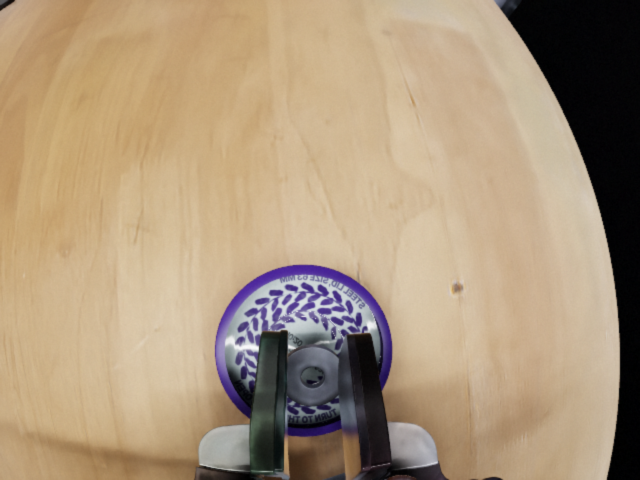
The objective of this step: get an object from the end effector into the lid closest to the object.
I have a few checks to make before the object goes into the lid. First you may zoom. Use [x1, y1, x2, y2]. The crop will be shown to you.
[160, 190, 450, 480]
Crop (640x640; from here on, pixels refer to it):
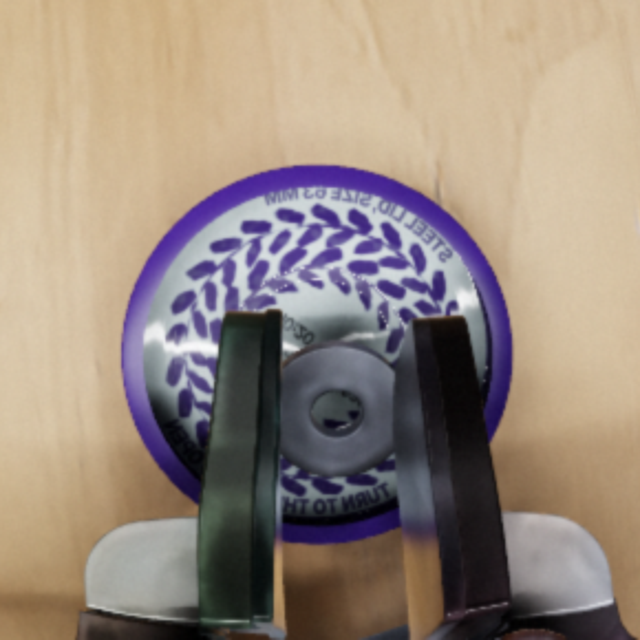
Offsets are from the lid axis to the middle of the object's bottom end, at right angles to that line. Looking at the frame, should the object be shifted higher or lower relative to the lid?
Higher
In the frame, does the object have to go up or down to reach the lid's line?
It has to go up in the frame.
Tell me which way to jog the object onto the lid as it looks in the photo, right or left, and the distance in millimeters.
Left, 1.2 millimeters
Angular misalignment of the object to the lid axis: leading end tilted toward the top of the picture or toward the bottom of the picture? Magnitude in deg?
Up, 9°
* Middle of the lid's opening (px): [320, 362]
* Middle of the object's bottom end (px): [335, 407]
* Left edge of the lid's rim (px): [142, 358]
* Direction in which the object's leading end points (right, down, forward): [-0.09, 0.07, 0.99]
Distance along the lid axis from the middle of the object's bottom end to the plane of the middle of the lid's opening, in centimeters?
Can't tell exactly from nearly end-on: about 0.60 to 1.80 cm. A look from the side would help.
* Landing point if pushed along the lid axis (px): [327, 389]
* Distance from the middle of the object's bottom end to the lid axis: 0.46 cm
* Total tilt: 9°
